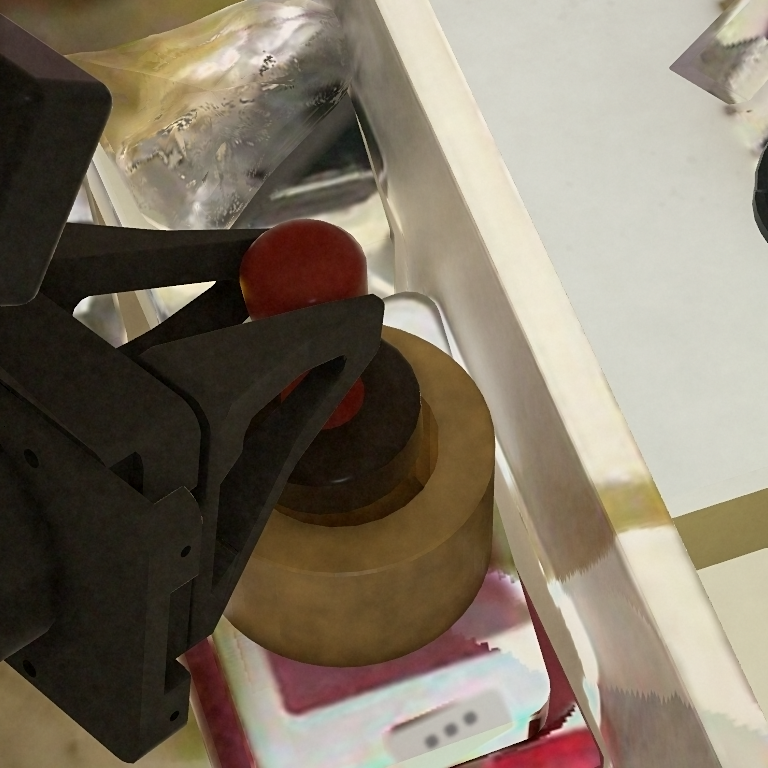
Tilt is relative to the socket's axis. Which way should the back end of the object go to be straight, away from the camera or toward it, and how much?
Away from the camera, 2 degrees.

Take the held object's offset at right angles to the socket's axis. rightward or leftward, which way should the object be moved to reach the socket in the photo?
rightward

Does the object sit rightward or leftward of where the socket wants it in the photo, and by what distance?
Leftward, 2.3 mm

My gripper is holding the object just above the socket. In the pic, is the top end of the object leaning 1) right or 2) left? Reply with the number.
2

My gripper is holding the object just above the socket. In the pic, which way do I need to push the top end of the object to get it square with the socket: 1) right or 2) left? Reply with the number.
1

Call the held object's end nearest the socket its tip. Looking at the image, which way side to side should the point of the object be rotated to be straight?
Left

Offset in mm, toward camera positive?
1.3 mm

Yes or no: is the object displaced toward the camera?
Yes

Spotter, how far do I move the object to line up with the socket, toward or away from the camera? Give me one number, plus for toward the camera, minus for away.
-1.3 mm
